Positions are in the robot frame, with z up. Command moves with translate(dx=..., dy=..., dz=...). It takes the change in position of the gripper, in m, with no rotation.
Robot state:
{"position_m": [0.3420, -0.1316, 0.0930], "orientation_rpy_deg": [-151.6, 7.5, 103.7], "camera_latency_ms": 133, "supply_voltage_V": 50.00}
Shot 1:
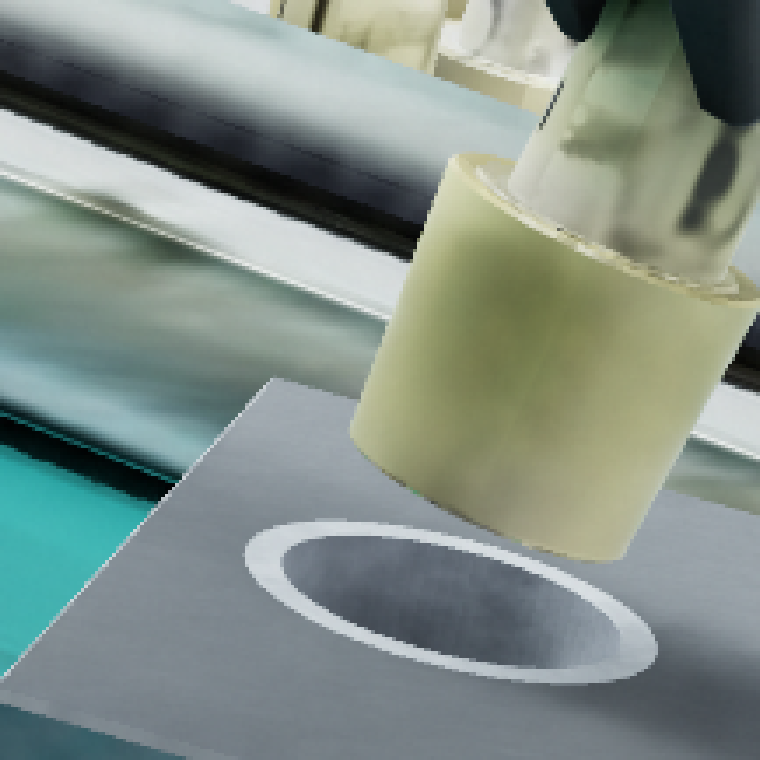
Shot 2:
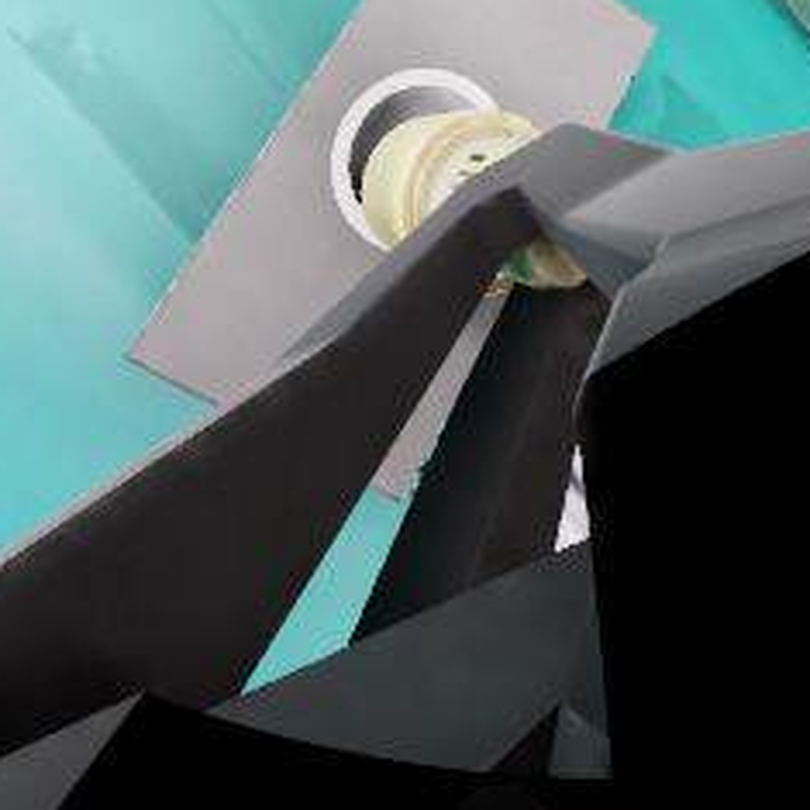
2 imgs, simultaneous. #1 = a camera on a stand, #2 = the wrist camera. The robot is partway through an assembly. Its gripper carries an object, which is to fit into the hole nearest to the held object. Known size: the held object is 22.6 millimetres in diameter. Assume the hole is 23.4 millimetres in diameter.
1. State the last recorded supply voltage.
50.00 V
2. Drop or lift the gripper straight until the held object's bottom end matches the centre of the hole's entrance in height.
translate(dx=0.0000, dy=0.0000, dz=-0.0085)
